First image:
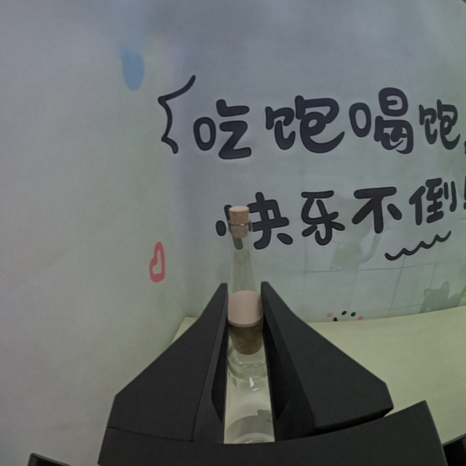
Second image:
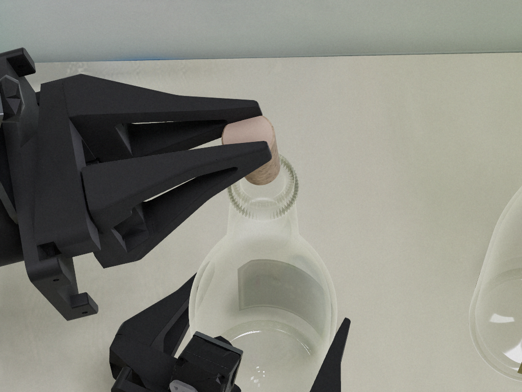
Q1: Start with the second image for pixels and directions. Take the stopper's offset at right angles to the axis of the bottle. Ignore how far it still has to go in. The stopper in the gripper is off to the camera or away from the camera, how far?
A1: Away from the camera, 2 mm.
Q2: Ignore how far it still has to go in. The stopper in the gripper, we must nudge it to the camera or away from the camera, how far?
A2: To the camera, 2 mm.
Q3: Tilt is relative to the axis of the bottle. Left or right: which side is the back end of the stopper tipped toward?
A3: Left
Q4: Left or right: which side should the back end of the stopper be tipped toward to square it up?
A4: Right
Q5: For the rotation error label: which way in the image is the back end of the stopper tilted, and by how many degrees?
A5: Left, 10°
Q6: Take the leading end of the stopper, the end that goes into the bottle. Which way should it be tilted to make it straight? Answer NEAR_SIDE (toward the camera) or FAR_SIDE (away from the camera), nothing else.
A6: NEAR_SIDE
